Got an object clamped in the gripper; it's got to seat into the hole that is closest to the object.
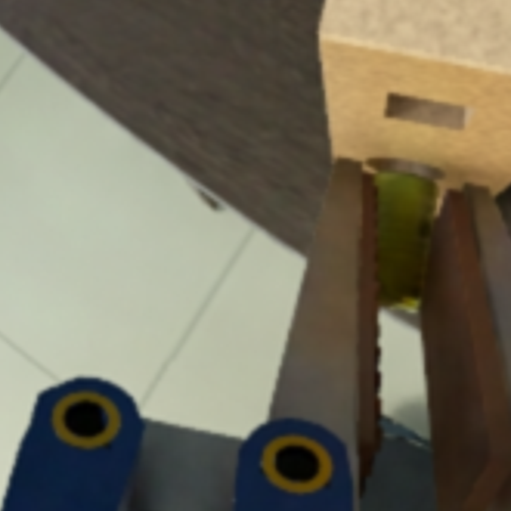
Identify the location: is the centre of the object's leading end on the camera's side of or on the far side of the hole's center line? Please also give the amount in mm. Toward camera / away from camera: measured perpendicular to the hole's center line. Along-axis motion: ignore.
Can't tell exactly from this view: probably between 9.0 mm to the camera's side and 3.0 mm to the far side. I'd look again from closer, or from another side.

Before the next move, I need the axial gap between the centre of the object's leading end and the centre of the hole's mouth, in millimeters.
2.1

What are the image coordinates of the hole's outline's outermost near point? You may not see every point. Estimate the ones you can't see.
[407, 159]

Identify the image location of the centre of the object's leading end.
[404, 178]

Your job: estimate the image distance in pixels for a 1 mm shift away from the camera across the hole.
1.1

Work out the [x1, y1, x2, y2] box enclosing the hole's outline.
[364, 157, 447, 180]

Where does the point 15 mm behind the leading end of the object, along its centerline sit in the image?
[391, 262]

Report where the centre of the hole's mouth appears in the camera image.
[405, 169]

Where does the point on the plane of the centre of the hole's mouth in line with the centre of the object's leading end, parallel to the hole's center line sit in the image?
[406, 167]
